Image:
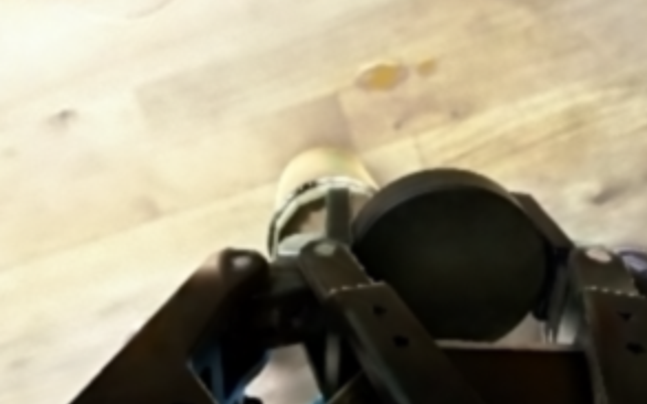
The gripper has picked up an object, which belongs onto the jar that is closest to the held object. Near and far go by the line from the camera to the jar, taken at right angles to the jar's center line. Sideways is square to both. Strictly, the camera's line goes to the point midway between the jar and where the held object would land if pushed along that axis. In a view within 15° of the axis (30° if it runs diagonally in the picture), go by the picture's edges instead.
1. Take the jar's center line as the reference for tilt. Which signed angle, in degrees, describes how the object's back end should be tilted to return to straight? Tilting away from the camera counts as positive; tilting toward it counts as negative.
-7°
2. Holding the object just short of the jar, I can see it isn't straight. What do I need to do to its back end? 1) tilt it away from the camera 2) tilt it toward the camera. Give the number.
2
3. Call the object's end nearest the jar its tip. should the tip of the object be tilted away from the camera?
yes
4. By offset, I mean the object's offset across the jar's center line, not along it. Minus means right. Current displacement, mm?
-27 mm
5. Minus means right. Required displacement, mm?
27 mm
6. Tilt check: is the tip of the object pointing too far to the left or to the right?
right
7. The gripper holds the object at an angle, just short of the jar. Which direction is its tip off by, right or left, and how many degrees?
Right, 7 degrees
